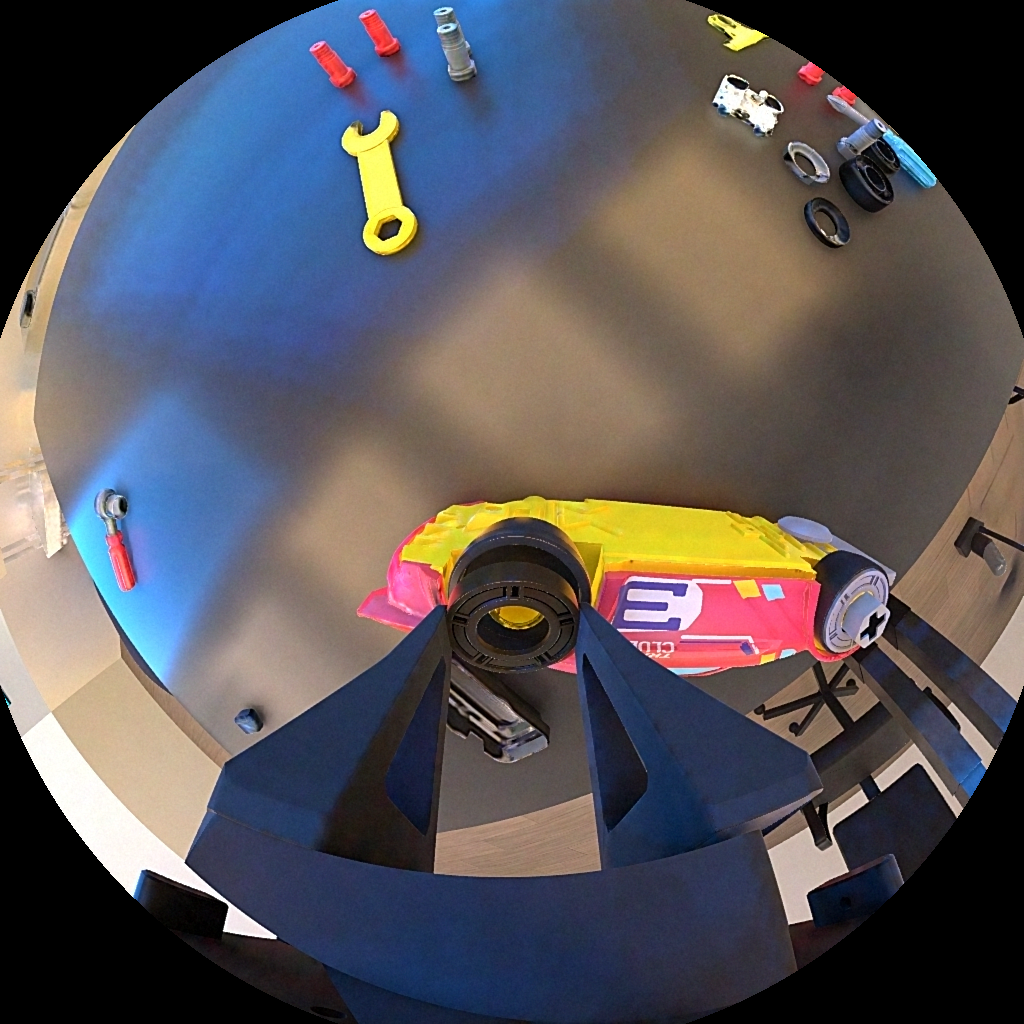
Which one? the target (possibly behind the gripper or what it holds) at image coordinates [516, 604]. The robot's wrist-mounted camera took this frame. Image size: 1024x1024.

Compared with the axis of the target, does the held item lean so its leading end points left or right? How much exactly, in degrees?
left, 9°

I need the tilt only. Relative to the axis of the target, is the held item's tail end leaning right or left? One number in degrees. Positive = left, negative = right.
-9

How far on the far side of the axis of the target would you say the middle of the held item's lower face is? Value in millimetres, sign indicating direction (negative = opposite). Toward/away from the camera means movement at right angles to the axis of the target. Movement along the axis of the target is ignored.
-1.9

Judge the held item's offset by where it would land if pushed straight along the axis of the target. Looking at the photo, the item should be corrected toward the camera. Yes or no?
No

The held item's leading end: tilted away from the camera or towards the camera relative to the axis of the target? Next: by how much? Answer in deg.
towards, 12°

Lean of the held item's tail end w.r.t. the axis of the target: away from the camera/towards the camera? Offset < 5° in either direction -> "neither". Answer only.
away

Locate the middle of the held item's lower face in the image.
[512, 612]

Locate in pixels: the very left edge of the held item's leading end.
[447, 605]

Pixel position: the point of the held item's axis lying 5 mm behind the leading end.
[512, 624]

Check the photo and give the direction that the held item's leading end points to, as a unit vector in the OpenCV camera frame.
[-0.01, -0.49, 0.87]

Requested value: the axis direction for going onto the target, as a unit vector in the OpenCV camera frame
[0.11, -0.27, 0.96]

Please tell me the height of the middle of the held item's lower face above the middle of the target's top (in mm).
8.4 mm

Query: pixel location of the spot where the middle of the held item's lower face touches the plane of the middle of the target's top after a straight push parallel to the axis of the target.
[515, 598]

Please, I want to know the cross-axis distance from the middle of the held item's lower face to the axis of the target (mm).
2.1 mm
